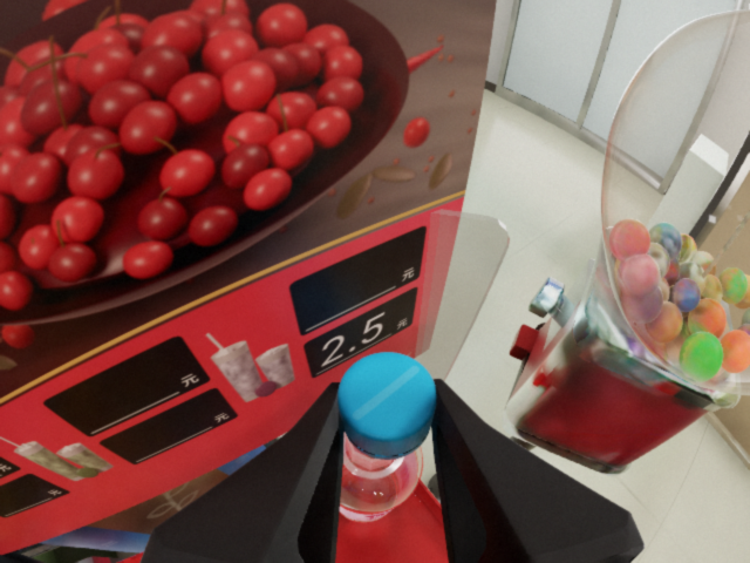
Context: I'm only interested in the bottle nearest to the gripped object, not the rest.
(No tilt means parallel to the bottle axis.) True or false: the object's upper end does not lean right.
true
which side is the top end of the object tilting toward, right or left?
left
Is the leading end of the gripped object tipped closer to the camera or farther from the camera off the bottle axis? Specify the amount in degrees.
Closer, 1 degree
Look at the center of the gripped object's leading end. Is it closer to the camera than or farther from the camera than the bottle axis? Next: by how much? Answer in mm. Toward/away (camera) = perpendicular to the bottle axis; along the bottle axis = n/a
Closer, 2.4 mm
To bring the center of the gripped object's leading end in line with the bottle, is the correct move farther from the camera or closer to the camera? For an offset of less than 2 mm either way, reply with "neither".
Farther
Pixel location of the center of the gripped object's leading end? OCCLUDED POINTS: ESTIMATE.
(387, 417)
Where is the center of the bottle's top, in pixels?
(374, 434)
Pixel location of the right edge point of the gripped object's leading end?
(431, 424)
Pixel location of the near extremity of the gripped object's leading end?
(378, 458)
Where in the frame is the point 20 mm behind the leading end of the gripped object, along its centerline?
(387, 392)
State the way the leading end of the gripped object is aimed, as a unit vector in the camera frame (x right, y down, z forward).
[0.03, 0.68, 0.74]
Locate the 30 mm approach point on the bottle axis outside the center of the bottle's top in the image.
(378, 410)
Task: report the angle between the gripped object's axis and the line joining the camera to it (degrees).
21 degrees
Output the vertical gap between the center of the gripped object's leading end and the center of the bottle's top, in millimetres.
31.9 mm
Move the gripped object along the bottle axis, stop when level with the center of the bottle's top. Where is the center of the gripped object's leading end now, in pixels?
(380, 441)
